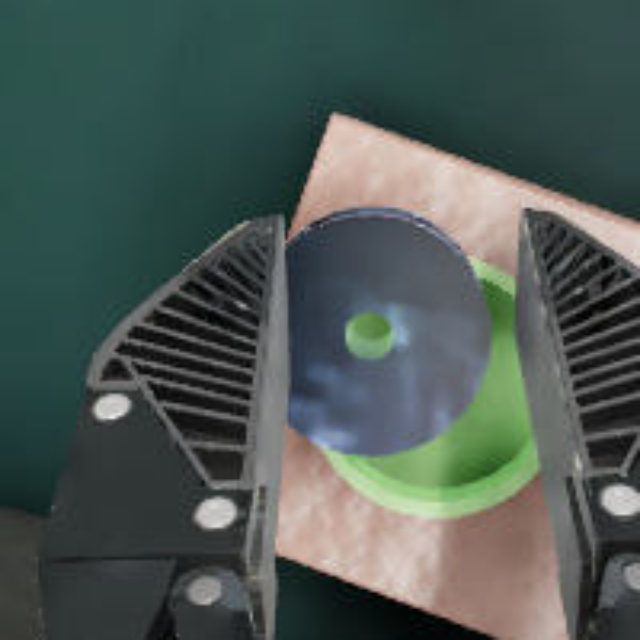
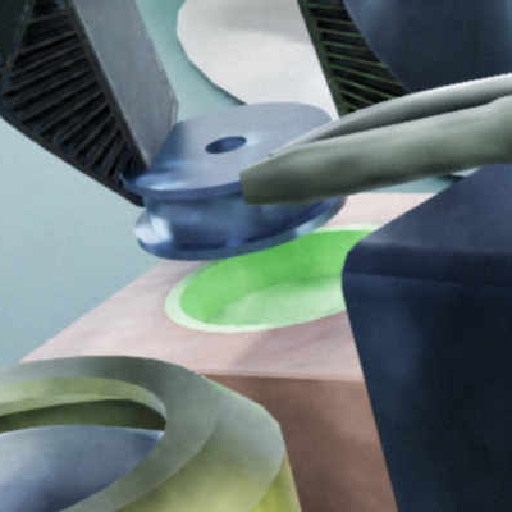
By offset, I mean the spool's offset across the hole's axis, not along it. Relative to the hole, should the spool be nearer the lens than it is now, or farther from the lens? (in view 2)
Nearer

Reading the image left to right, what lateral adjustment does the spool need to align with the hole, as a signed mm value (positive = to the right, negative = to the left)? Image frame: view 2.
+6.5 mm

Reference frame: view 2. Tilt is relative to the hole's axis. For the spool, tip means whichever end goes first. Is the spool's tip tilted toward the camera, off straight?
No.

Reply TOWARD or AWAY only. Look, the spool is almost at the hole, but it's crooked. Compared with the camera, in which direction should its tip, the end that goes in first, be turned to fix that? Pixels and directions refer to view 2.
TOWARD
